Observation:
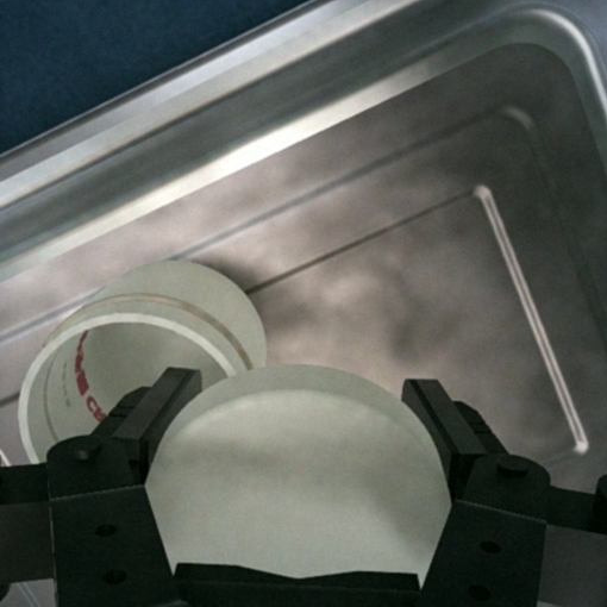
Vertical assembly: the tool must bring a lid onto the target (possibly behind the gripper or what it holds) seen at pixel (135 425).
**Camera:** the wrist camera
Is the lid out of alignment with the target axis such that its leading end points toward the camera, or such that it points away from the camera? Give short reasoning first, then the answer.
If it were straight, the lid would be seen about 31° from end-on
It's seen about 37° from end-on
Its back end leans 37 - 31 = 6° away from the camera, so its leading end points toward the camera
=> Toward
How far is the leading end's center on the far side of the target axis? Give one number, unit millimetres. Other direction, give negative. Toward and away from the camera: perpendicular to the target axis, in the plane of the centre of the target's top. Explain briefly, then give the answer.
Leading end at [297, 492], target at [135, 425]
Gap along the axis ≈ 9.6 mm
Pushed straight on, it lands at [297, 466]
Its miss has a component of 2.0 px away from the camera
Scale that way ≈ 4.65 px/mm
Offset = 2.0 / 4.65 = 0.4 mm
=> 0.4
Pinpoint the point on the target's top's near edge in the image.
[159, 315]
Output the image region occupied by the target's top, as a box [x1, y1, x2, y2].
[17, 313, 252, 527]
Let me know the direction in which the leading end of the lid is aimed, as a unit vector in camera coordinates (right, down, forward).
[0.02, -0.38, 0.93]
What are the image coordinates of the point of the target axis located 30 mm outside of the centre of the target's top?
[89, 512]
